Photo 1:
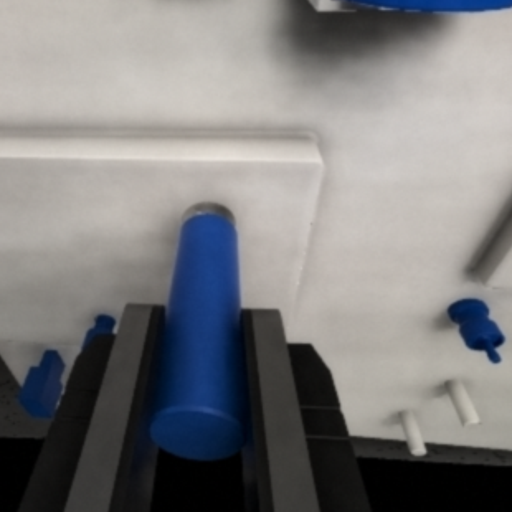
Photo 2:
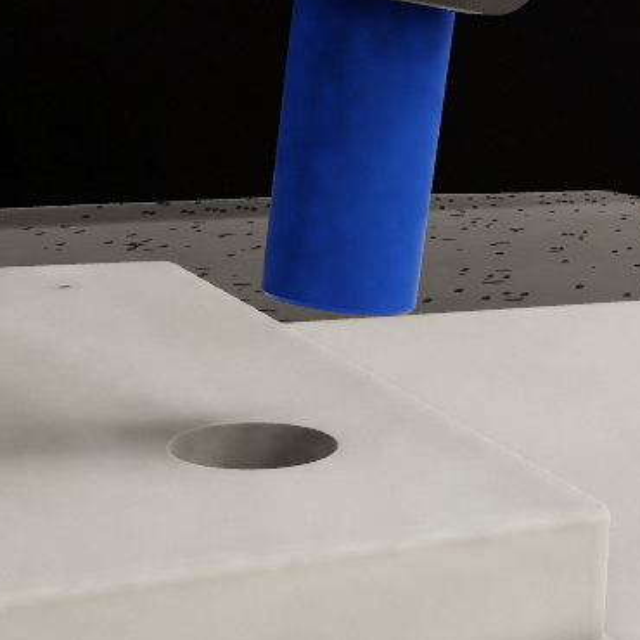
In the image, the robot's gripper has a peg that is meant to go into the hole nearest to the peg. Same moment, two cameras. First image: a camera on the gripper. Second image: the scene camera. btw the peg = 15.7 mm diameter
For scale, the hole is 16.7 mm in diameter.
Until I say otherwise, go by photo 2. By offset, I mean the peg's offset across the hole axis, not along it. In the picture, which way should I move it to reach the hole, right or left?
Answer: left
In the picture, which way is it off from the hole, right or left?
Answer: right
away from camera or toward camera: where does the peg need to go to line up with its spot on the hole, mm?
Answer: toward camera, 2.4 mm
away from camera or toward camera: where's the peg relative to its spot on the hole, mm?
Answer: away from camera, 2.4 mm
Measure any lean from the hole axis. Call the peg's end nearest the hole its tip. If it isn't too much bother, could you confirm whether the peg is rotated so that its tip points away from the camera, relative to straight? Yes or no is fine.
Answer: No
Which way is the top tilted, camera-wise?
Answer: Away from the camera.
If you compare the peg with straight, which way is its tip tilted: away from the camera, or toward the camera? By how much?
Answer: Toward the camera, 2 degrees
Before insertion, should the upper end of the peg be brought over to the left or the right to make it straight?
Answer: left
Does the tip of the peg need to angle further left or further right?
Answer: Further right
